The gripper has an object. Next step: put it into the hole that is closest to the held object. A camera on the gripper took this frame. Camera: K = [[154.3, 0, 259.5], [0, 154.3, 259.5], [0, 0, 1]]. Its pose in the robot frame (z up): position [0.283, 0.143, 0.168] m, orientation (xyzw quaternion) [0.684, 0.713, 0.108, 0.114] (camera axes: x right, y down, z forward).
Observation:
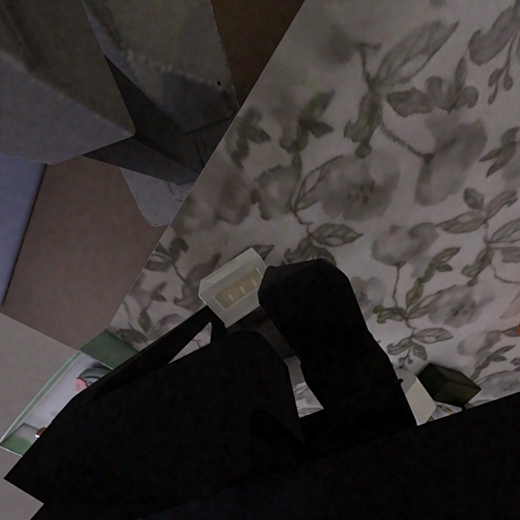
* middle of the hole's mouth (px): (262, 319)
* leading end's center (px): (250, 300)
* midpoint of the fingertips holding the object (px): (245, 289)
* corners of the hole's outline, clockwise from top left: (235, 319), (289, 297), (297, 320), (229, 345)
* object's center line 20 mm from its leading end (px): (237, 282)
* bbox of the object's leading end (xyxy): [224, 277, 281, 328]
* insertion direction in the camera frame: [0.44, 0.86, 0.27]
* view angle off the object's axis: 55 deg
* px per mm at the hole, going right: 1.3
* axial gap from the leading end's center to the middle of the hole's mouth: 16.3 mm
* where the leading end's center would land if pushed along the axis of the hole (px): (259, 315)
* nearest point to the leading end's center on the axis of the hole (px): (252, 303)
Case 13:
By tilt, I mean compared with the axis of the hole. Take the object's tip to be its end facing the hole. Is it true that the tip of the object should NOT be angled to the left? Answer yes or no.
no
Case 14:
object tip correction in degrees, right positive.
-6
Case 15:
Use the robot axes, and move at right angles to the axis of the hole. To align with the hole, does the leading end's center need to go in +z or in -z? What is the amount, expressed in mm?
5.7 mm +z
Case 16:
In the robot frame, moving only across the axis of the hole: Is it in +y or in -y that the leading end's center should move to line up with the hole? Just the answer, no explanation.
+y
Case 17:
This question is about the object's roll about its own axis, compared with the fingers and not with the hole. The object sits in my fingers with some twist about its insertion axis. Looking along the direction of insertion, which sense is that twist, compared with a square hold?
Counterclockwise
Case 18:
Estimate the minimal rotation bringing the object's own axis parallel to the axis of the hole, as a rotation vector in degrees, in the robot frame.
[5, -9, -3]
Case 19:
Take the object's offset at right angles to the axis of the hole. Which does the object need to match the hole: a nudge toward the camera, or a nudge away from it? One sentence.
It needs a nudge toward the camera.
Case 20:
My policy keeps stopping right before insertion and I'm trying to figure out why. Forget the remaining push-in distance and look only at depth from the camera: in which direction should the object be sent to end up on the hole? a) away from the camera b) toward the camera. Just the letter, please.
b
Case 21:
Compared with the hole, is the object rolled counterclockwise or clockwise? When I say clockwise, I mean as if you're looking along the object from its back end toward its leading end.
counterclockwise
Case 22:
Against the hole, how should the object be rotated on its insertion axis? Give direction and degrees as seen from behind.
Clockwise 14°
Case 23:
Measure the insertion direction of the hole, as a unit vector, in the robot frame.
[0.88, 0.47, 0.00]
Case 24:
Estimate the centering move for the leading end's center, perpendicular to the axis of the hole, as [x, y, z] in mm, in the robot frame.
[-1.1, 2.0, 5.7]
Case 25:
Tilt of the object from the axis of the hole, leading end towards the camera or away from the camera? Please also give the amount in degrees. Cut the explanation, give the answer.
8 deg away
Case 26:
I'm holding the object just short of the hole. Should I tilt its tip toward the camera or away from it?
Toward the camera.
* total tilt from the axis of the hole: 10 deg
